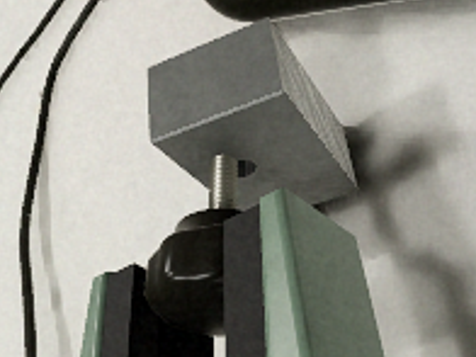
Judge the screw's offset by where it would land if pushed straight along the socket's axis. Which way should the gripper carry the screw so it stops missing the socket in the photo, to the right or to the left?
It should carry it to the right.
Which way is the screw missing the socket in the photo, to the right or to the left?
It's missing it to the left.
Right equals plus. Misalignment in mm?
-3.1 mm
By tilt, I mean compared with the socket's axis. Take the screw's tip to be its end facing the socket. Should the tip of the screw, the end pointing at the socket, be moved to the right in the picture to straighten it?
No
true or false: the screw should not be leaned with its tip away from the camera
true
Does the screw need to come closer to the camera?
No.
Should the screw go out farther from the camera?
Yes
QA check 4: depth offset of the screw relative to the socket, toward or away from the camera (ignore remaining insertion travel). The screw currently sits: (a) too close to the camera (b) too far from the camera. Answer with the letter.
a
